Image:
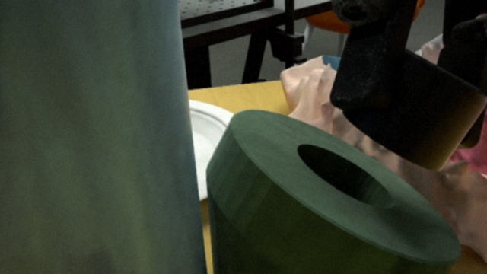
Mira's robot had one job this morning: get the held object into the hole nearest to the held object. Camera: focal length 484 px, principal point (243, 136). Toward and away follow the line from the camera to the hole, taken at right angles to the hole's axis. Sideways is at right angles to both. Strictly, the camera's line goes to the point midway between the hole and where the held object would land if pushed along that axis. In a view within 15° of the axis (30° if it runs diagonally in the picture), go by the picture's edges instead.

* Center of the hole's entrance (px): (345, 174)
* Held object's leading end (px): (390, 139)
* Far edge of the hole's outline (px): (353, 163)
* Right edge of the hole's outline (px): (393, 204)
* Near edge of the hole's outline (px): (335, 187)
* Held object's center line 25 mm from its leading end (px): (434, 75)
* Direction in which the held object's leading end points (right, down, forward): [-0.47, 0.83, 0.31]
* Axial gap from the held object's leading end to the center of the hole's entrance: 18.8 mm
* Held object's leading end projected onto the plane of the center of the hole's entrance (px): (361, 184)
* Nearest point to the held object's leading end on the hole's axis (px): (373, 129)

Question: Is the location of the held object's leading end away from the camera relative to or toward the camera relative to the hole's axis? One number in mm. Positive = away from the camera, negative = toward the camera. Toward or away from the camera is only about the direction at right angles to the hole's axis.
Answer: -0.3

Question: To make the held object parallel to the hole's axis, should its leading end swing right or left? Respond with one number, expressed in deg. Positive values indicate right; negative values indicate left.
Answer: +1.2

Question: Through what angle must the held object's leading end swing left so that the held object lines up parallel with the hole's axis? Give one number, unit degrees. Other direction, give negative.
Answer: -1.2
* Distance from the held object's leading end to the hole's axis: 6.6 mm
